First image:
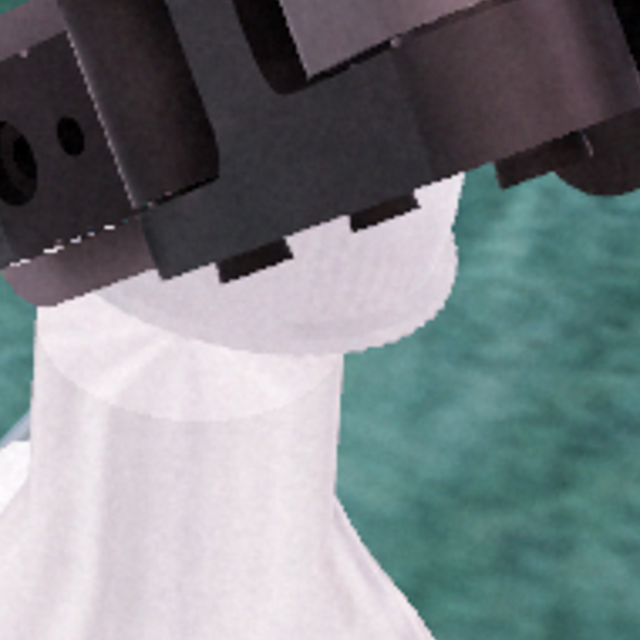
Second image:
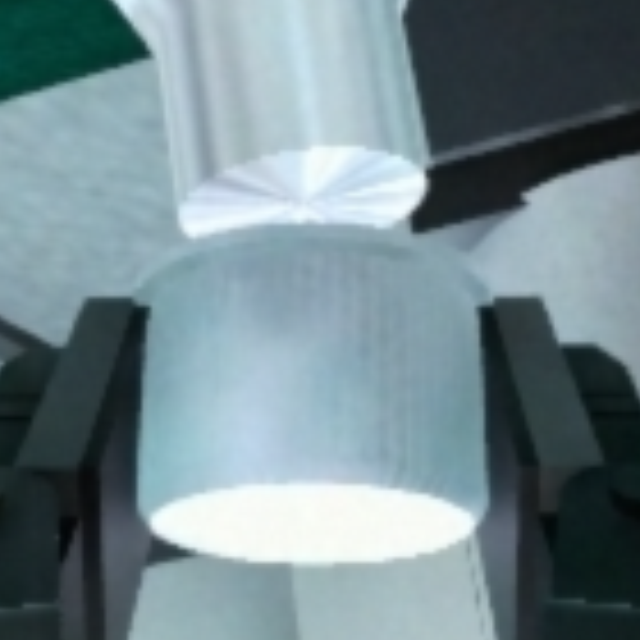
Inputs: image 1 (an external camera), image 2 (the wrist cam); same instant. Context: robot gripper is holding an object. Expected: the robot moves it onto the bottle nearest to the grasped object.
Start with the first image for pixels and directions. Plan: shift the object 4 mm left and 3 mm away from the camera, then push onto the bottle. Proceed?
No. Swing the object's back end 7 degrees left and 5 degrees towards the camera, pivoting on its leading end. Then make that move, and guide it straight on.
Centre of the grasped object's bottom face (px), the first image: [245, 235]
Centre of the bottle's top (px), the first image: [191, 320]
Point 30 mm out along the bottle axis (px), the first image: [205, 19]
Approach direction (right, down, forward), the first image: [-0.05, 0.78, 0.63]
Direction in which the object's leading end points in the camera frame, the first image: [-0.18, 0.81, 0.56]
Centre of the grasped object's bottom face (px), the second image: [314, 294]
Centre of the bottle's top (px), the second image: [303, 205]
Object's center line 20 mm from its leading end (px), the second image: [312, 504]
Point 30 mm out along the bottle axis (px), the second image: [347, 497]
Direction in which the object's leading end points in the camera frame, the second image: [0.00, -0.85, 0.53]
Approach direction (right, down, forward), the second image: [-0.15, -0.86, 0.49]
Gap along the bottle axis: 12 mm
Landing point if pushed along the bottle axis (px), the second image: [298, 185]
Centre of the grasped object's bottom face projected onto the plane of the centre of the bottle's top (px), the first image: [238, 347]
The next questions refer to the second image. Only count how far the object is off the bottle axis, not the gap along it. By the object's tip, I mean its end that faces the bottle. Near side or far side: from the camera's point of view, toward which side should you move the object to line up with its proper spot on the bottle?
Far side
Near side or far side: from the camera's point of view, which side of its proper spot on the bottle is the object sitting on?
Near side
